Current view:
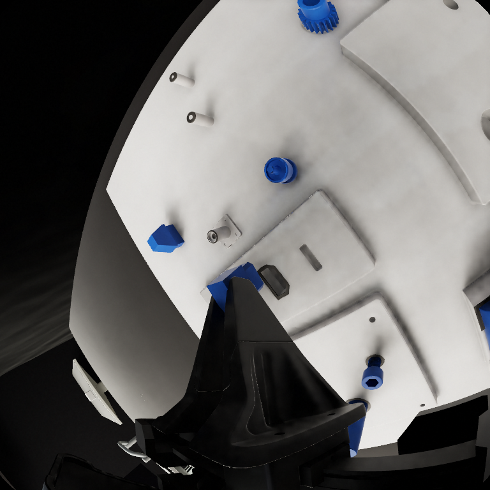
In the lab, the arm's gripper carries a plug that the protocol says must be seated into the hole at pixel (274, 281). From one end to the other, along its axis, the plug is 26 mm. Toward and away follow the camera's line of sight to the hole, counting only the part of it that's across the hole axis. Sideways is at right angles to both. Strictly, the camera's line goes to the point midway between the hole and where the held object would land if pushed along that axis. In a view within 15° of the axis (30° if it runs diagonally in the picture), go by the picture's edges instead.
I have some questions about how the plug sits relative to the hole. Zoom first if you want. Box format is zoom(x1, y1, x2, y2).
zoom(200, 220, 300, 320)
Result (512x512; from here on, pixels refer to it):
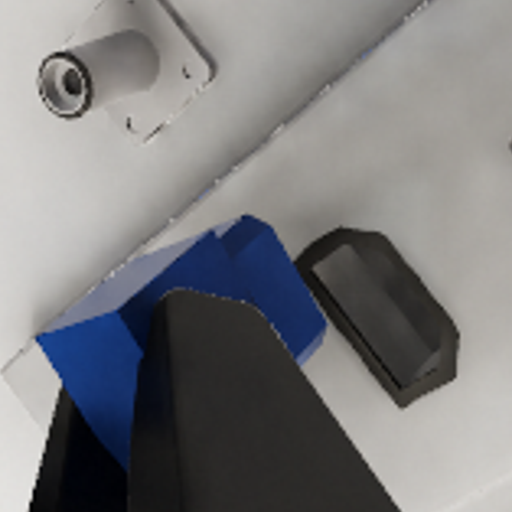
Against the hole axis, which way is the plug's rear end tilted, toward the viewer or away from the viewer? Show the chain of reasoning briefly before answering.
Leading end at (271, 284)
10 mm back along its center line: (222, 331)
If it were straight, that would be at (225, 319)
The difference has a component of 10.3 px away from the viewer
At about 7.67 px/mm, that's 10.3 / 7.67 = 1.3 mm
Its rear end leans asin(1.3 / 10) = 7° that way, so its leading end points toward the viewer
=> Away
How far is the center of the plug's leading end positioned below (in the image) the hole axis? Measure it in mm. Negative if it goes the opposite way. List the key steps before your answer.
Leading end at (271, 284), hole at (381, 311)
Gap along the axis ≈ 15.0 mm
Pushed straight in, it lands at (331, 238)
Its miss has a component of 88.2 px toward the top of the picture
Scale that way ≈ 8.46 px/mm
Offset = 88.2 / 8.46 = 10.4 mm
=> -10.4
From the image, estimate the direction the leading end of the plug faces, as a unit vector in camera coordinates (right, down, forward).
[0.52, -0.39, 0.76]
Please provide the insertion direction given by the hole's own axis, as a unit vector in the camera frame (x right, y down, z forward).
[0.50, -0.25, 0.83]
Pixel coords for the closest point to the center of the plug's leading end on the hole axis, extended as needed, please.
(326, 364)
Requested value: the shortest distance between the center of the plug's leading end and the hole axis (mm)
10.5
